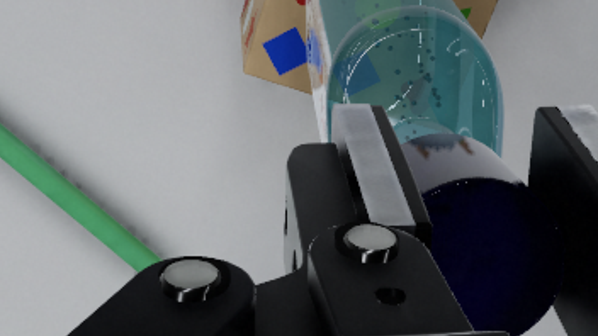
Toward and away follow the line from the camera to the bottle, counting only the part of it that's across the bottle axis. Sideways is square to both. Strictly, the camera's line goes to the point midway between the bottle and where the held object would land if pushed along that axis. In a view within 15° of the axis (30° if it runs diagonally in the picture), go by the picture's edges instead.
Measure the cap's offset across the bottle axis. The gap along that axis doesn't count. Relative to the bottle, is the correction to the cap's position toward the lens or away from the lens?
Away from the lens
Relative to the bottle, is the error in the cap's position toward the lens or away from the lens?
Toward the lens
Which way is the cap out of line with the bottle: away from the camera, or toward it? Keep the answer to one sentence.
It is out of line toward the camera.
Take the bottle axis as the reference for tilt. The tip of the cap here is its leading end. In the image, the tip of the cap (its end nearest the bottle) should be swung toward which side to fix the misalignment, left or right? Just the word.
right
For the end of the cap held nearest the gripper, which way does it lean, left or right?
right
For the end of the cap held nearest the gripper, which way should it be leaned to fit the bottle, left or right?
left
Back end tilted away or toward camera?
toward
